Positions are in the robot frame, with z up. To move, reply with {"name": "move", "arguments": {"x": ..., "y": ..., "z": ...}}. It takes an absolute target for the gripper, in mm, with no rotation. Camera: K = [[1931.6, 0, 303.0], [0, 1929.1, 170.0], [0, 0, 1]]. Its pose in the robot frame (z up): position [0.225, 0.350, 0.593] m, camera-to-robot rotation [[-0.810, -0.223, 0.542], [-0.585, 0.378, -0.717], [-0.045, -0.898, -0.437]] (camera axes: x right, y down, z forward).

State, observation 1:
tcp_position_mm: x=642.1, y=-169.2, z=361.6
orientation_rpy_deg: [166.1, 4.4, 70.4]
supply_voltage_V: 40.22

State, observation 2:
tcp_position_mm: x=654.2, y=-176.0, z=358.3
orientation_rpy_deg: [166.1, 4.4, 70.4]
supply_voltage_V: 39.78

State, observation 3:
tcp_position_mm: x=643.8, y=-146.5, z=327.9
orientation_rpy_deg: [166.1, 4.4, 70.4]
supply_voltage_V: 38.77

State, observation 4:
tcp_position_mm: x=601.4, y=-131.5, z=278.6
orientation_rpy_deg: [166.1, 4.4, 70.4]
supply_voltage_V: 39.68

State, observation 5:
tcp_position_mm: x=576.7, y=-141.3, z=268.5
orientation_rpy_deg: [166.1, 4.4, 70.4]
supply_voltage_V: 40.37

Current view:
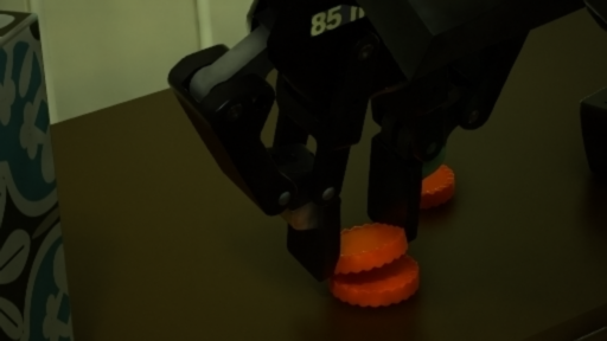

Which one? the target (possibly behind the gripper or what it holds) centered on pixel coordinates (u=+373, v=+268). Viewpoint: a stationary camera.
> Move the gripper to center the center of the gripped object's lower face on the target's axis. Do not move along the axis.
{"name": "move", "arguments": {"x": 574.5, "y": -143.8, "z": 268.5}}
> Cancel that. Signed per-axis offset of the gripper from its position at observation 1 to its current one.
x=-65.4, y=27.9, z=-93.1
